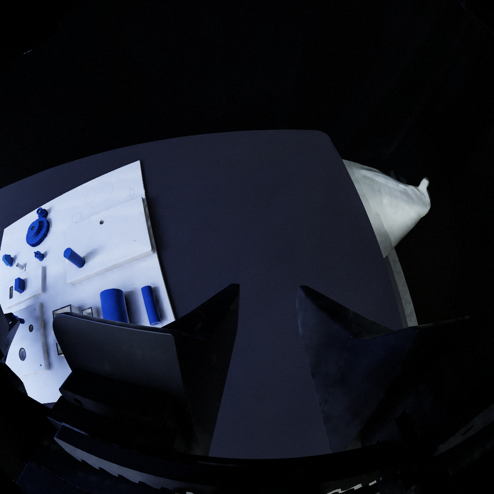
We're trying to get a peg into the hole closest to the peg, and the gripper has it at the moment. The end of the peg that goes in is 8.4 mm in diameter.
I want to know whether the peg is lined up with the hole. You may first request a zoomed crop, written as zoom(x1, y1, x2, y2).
zoom(0, 260, 100, 360)
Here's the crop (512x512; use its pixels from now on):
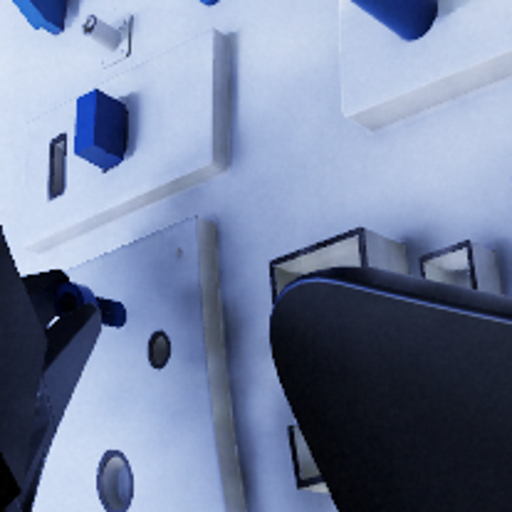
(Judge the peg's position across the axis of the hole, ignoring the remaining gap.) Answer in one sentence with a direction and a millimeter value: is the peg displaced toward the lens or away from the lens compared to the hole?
It is displaced 6.3 mm away from the lens.
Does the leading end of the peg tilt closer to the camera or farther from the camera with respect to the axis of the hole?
farther
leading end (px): (117, 314)
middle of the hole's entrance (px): (158, 349)
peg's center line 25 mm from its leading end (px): (73, 305)
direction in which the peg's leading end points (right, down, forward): [-0.30, 0.37, 0.88]
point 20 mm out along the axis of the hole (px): (114, 335)
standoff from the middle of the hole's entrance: 15.3 mm
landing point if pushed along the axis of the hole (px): (151, 325)
